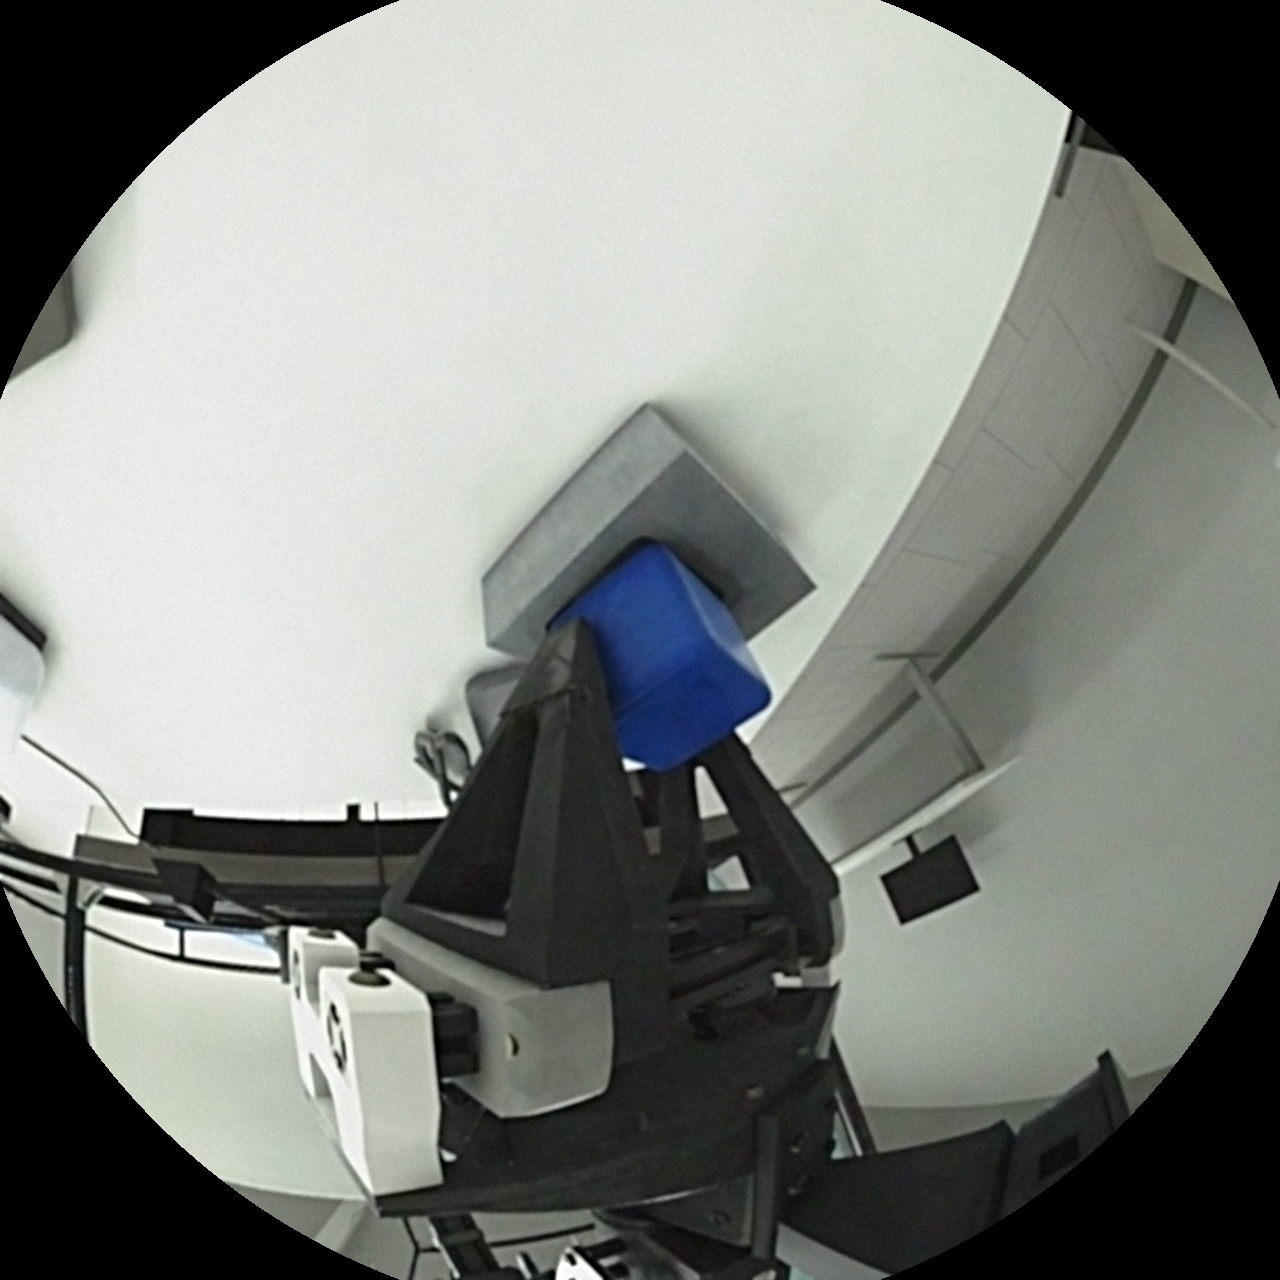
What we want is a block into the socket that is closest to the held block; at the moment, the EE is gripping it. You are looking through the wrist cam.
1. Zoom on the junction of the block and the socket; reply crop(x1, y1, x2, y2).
crop(470, 500, 780, 810)
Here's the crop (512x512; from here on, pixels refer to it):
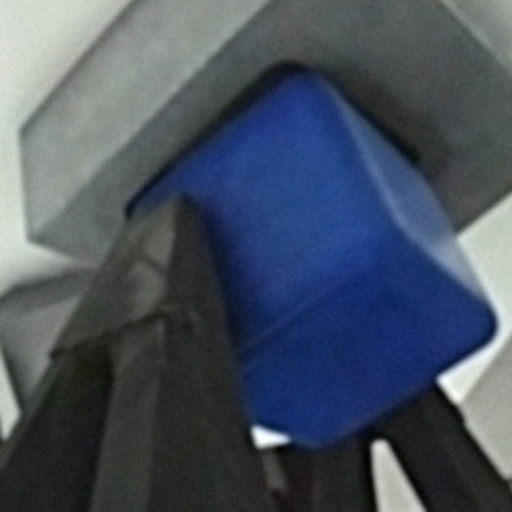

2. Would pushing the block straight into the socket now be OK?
No. Turn the block 6 degrees anticlockwise, as seen from its rear end. Then slide it straight in.

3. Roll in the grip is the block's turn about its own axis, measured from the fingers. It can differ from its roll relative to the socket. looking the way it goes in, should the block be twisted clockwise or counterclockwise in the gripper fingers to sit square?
counterclockwise

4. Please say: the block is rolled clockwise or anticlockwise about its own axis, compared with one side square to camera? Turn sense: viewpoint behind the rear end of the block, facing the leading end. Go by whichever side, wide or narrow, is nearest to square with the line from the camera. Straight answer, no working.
anticlockwise
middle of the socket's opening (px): [278, 185]
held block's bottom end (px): [278, 187]
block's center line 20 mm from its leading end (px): [312, 273]
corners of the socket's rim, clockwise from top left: [113, 216], [284, 50], [428, 157], [273, 284]
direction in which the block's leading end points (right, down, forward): [-0.27, -0.73, 0.63]
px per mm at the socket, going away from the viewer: 3.7
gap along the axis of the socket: 0.7 mm
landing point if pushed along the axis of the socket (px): [277, 184]
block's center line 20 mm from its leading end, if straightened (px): [313, 274]
